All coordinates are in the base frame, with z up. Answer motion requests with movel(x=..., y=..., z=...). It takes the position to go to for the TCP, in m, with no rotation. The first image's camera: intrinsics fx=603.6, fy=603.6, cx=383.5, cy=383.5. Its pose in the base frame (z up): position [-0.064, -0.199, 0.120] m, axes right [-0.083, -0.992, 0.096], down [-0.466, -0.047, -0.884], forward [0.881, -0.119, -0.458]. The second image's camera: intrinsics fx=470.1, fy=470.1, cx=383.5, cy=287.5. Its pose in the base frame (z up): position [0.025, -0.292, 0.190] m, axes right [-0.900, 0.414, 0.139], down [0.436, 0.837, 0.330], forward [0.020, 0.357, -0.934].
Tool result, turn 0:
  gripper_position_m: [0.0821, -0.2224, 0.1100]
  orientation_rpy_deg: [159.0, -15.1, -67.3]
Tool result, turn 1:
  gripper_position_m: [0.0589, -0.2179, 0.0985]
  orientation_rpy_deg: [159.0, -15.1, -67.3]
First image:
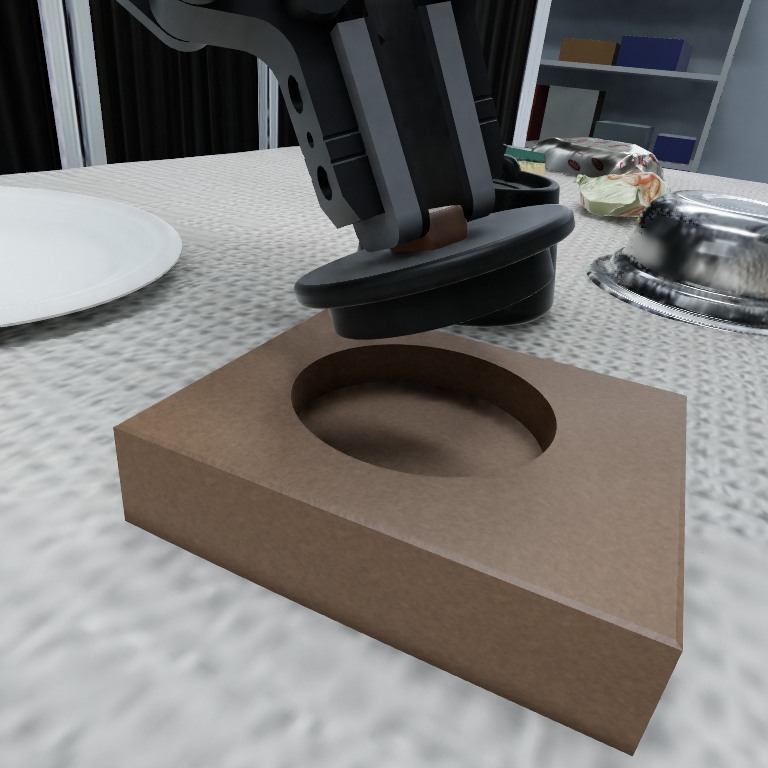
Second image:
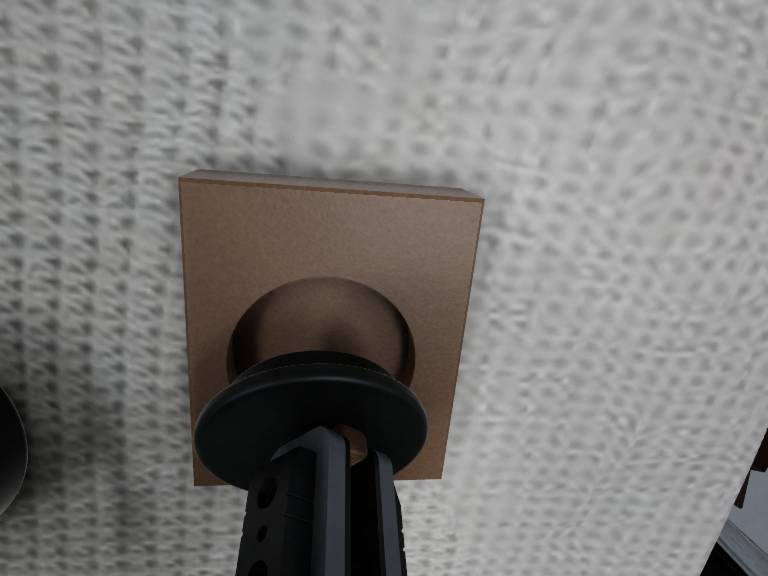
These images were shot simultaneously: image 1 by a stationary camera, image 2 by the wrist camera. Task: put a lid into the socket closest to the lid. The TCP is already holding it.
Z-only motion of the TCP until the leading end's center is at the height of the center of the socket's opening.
movel(x=0.0589, y=-0.2179, z=0.0754)

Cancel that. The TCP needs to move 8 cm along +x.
movel(x=0.1389, y=-0.2179, z=0.0985)

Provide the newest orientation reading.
[159.0, -15.1, -67.3]
